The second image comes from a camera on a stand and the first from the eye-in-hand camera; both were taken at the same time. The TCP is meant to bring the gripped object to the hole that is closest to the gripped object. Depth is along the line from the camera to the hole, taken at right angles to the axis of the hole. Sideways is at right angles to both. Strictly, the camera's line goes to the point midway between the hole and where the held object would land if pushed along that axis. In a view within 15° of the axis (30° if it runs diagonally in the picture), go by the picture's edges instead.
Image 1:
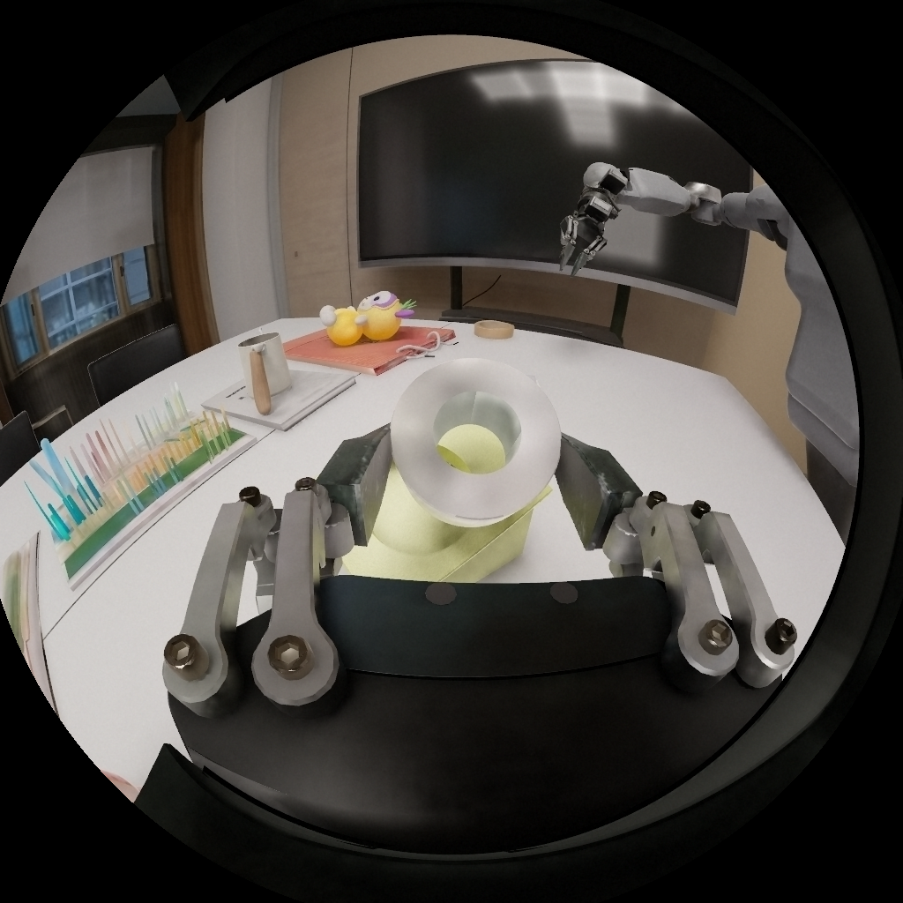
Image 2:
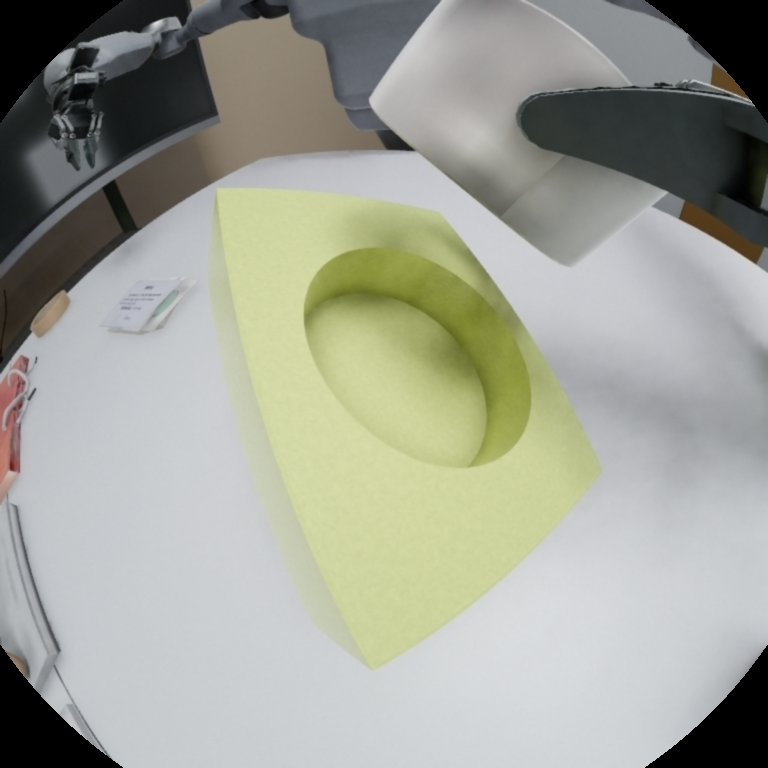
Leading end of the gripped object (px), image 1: (470, 457)
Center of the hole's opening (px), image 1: (417, 495)
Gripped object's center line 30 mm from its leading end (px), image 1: (476, 433)
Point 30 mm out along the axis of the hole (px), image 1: (413, 477)
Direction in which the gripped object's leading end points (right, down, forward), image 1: [-0.03, 0.30, 0.95]
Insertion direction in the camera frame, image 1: [-0.04, 0.40, 0.92]
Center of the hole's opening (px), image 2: (436, 336)
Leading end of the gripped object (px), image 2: (483, 169)
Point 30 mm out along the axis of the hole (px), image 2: (518, 245)
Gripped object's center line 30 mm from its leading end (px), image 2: (564, 86)
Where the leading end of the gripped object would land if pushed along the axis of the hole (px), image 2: (416, 264)
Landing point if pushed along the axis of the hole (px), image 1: (464, 481)
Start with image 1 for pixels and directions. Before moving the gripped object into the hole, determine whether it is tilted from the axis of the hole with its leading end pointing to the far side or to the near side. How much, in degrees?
Far side, 5.8°
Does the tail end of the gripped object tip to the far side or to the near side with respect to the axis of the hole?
Near side
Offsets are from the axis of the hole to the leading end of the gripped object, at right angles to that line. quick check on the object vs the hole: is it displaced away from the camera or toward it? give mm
away from the camera, 8.9 mm
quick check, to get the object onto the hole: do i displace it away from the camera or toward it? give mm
toward the camera, 8.9 mm
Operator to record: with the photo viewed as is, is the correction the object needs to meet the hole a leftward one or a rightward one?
Leftward
